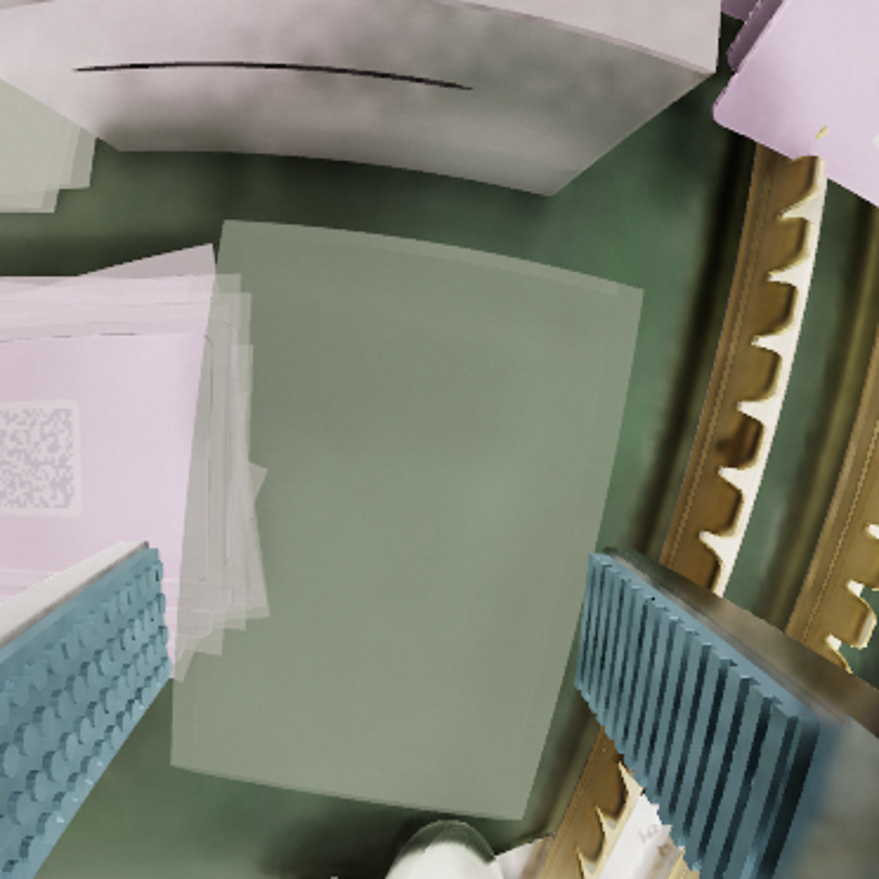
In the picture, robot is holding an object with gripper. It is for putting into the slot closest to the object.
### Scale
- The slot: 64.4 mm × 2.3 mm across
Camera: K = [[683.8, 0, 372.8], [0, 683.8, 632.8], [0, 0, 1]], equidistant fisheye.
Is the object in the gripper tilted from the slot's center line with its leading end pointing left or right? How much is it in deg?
right, 1°

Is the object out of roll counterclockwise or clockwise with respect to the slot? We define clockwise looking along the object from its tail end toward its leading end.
counterclockwise

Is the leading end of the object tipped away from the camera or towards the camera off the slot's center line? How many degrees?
away, 5°

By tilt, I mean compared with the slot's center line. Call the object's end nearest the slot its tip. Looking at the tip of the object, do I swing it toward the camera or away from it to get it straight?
Toward
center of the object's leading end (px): (436, 243)
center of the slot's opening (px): (260, 65)
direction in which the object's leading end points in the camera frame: [0.15, -0.93, -0.33]
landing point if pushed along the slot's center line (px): (462, 88)
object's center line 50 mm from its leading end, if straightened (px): (385, 561)
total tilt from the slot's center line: 5°
